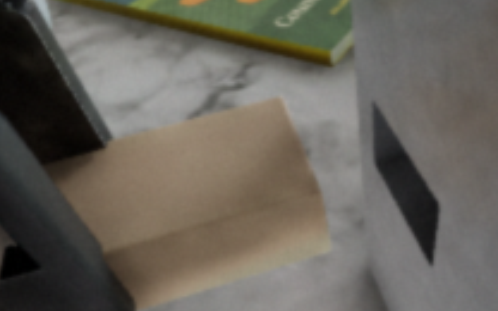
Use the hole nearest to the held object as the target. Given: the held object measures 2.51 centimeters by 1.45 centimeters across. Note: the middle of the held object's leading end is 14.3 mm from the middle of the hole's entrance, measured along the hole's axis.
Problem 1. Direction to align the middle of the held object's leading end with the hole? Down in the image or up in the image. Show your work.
Leading end at [307, 170], hole at [401, 180]
Gap along the axis ≈ 14.3 mm
Pushed straight in, it lands at [387, 147]
Its miss has a component of 35.4 px up in the image
Scale that way ≈ 5.92 px/mm
Offset = 35.4 / 5.92 = 6.0 mm
Answer: down

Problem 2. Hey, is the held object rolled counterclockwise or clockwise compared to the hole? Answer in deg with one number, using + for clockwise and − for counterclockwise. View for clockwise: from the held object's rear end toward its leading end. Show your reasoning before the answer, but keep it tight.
Across its leading end, its midline runs from [300, 137] to [313, 198]
Matched to the hole, that would run from [300, 137] to [312, 198]
So it's rolled about 1° counterclockwise
Answer: -1

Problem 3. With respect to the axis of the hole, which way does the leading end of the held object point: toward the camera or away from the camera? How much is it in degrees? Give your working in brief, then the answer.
If it were straight, the held object would be seen about 85° from end-on
It's seen about 85° from end-on
Its rear end leans 85 - 85 = 0°
Answer: 0°
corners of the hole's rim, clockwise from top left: [371, 97], [440, 205], [432, 268], [374, 162]
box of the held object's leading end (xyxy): [282, 93, 333, 252]
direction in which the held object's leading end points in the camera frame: [0.95, -0.28, 0.13]
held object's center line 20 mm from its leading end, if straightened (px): [188, 203]
